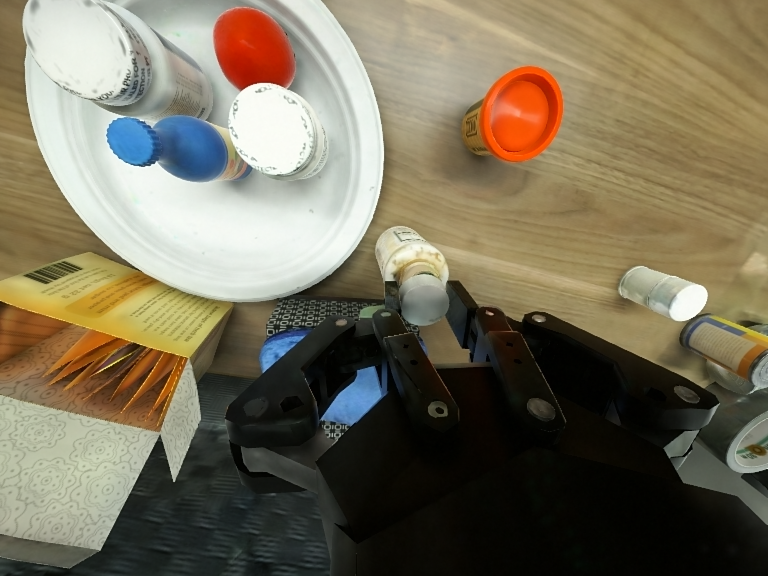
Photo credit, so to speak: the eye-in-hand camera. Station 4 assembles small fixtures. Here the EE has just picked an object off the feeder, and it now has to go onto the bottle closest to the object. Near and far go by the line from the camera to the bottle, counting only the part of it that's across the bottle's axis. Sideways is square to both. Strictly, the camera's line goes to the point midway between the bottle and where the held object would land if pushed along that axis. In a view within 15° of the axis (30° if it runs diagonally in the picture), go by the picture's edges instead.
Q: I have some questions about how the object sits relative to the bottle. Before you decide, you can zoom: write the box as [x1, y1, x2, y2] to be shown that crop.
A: [370, 230, 470, 330]
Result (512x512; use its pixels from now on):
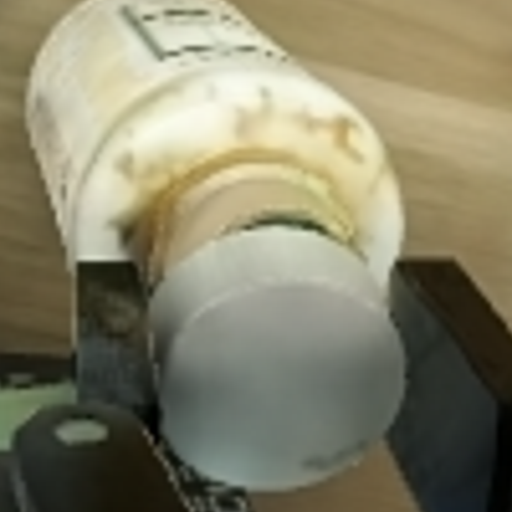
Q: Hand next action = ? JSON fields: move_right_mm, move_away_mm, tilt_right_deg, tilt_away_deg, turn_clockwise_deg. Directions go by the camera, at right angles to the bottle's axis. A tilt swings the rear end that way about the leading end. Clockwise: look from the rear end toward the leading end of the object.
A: {"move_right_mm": 3.7, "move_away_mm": -1.0, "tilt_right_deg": 7, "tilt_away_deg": -6, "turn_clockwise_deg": 0}
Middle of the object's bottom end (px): (262, 335)
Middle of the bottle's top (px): (278, 297)
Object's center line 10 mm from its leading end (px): (278, 385)
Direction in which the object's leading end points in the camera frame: [-0.06, -0.50, 0.87]
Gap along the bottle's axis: 4 mm
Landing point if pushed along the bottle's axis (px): (254, 321)
